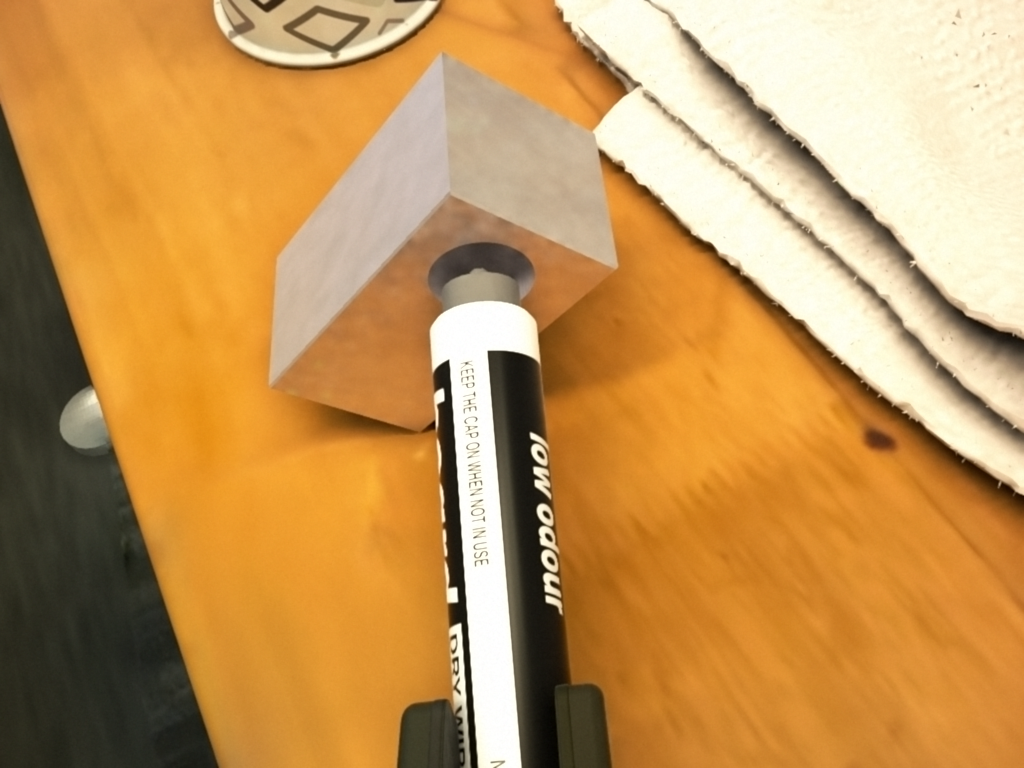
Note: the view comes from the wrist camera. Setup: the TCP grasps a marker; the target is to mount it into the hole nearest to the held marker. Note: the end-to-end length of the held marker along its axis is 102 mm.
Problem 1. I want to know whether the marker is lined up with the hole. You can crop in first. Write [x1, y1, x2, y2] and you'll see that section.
[250, 190, 720, 660]
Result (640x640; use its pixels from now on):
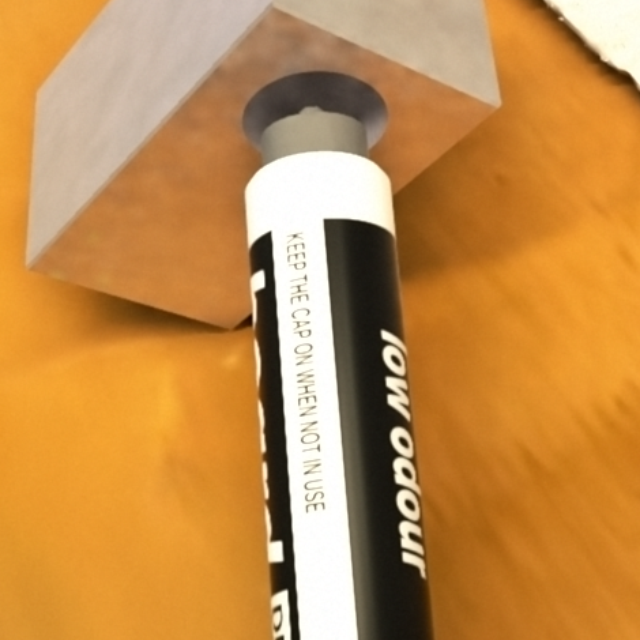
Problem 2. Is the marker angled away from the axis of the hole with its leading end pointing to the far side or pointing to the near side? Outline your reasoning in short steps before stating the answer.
If it were straight, the marker would be seen about 50° from end-on
It's seen about 61° from end-on
Its back end leans 61 - 50 = 11° to the far side, so its leading end points to the near side
Final answer: Near side
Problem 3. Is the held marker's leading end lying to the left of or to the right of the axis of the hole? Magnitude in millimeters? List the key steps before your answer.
Leading end at (311, 108), hole at (315, 121)
Gap along the axis ≈ 0.4 mm
Pushed straight in, it lands at (311, 105)
Its miss has a component of 3.1 px left
Scale that way ≈ 7.81 px/mm
Offset = 3.1 / 7.81 = 0.4 mm
Final answer: Left, 0.4 mm
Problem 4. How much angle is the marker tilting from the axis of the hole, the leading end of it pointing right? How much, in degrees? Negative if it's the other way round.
0
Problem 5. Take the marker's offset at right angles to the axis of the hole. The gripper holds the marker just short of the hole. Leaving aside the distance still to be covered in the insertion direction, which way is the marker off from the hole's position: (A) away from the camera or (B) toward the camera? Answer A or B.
B
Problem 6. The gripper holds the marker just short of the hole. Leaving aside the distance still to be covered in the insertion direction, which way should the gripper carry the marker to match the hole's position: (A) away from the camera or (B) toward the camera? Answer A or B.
A
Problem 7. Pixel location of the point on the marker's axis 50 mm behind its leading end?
(343, 495)
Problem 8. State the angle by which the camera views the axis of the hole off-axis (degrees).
51°
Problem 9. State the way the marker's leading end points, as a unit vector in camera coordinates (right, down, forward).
[-0.08, -0.92, 0.38]
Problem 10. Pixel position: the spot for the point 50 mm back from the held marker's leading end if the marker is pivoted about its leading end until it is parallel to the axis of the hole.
(338, 469)
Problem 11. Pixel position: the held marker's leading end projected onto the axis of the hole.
(315, 123)
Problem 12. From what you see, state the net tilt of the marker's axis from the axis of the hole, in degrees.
11°
